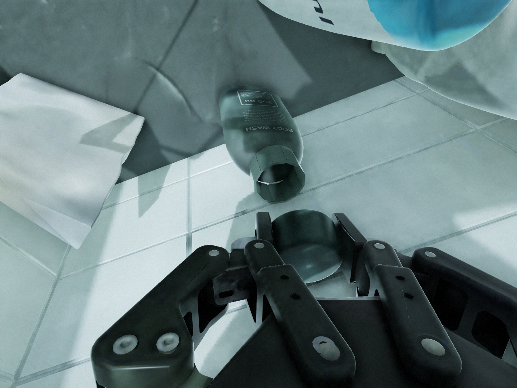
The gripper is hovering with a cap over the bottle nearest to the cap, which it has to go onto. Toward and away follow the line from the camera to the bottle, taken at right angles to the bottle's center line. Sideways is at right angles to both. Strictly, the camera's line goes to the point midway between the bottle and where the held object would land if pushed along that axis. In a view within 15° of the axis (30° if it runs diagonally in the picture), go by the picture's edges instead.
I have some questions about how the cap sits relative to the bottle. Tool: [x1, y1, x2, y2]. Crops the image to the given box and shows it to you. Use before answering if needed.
[200, 120, 350, 270]
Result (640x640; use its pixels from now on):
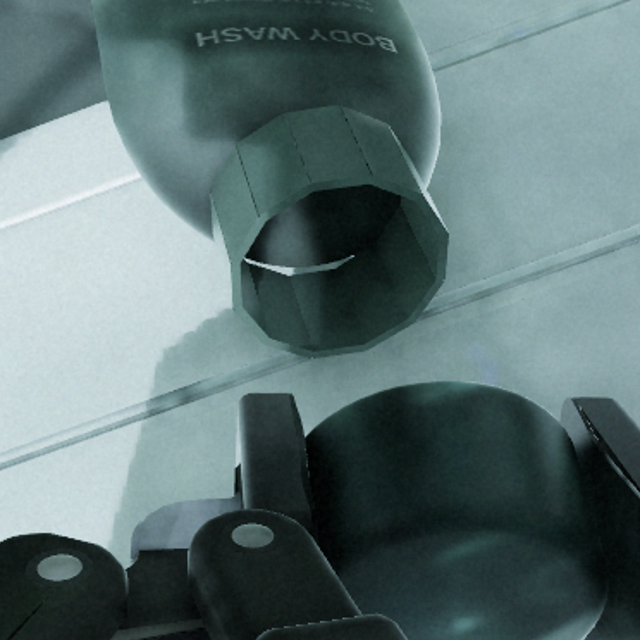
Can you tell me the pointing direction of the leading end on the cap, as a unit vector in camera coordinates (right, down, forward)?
[-0.03, -0.64, 0.77]
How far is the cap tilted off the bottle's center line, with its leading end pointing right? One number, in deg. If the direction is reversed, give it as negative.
8
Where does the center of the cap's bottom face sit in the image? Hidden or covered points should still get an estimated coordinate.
(428, 471)
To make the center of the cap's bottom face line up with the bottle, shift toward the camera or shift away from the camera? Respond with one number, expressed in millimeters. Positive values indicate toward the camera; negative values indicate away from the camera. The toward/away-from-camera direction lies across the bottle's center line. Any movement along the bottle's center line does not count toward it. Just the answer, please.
10.9
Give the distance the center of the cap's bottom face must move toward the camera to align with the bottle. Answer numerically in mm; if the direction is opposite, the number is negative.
10.9
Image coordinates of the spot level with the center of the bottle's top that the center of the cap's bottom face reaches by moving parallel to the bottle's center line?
(367, 320)
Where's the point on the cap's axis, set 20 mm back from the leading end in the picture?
(452, 594)
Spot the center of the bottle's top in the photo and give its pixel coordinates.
(340, 271)
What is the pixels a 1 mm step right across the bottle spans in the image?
6.9
